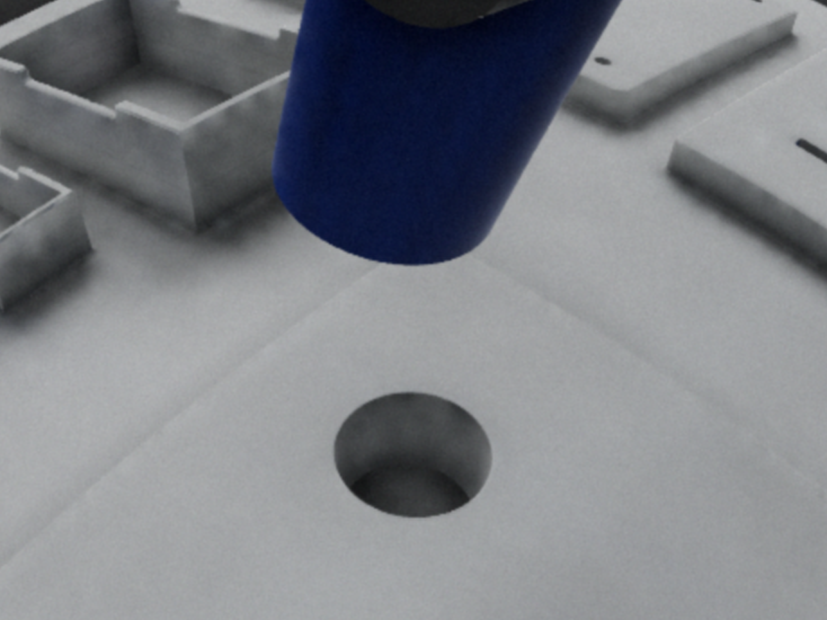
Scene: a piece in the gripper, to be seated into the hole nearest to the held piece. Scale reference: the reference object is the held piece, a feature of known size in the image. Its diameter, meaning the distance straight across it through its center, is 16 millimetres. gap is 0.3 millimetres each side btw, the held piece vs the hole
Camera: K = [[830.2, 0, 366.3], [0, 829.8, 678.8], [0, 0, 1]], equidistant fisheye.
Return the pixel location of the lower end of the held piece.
(385, 184)
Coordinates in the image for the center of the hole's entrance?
(413, 451)
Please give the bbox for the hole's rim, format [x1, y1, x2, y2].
[334, 392, 491, 516]
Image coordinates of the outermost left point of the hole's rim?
(334, 446)
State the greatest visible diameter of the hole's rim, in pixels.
157
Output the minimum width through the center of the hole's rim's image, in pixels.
123
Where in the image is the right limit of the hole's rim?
(492, 457)
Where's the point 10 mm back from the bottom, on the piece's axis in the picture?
(424, 79)
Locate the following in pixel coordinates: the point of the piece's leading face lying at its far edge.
(395, 116)
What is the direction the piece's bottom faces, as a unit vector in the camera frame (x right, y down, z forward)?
[-0.22, 0.19, 0.96]
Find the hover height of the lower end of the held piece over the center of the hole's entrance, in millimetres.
36.9
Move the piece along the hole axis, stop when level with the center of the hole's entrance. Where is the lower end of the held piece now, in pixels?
(376, 479)
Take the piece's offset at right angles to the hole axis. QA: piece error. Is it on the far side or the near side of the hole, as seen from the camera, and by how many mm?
Near side, 4.1 mm
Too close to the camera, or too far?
Too close.
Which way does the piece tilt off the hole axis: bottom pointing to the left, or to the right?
Left
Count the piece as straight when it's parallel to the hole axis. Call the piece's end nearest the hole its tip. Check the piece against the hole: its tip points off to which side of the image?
Left
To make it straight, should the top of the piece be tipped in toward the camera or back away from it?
It should be tipped 10 degrees back away from the camera.
